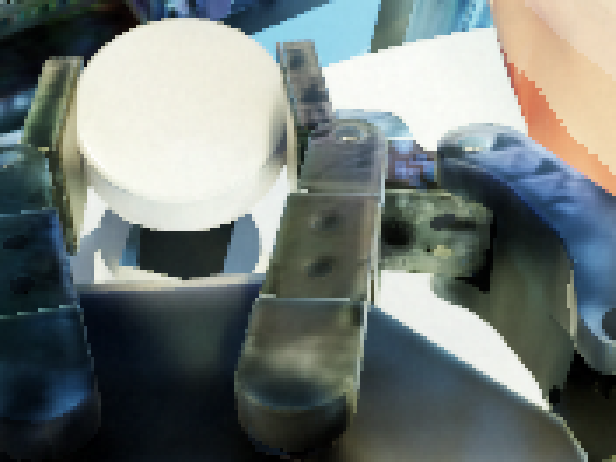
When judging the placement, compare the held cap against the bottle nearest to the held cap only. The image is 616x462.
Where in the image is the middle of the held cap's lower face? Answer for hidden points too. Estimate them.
(183, 138)

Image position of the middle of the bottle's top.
(179, 238)

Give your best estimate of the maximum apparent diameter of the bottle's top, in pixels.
165

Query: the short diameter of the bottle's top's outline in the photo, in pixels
124

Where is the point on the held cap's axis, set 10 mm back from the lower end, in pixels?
(180, 109)

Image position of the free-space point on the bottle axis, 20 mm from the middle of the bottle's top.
(188, 174)

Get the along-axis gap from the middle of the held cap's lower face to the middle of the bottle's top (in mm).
29.8

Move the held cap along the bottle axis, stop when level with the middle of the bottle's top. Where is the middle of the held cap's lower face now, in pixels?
(171, 237)

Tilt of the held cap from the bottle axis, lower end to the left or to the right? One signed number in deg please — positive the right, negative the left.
7

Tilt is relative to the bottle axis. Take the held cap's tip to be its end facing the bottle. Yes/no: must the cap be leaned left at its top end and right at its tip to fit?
no

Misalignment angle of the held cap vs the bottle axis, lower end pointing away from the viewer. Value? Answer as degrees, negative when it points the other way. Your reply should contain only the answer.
15

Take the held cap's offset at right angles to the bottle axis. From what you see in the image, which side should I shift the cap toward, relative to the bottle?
The right

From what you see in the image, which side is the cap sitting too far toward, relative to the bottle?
The left
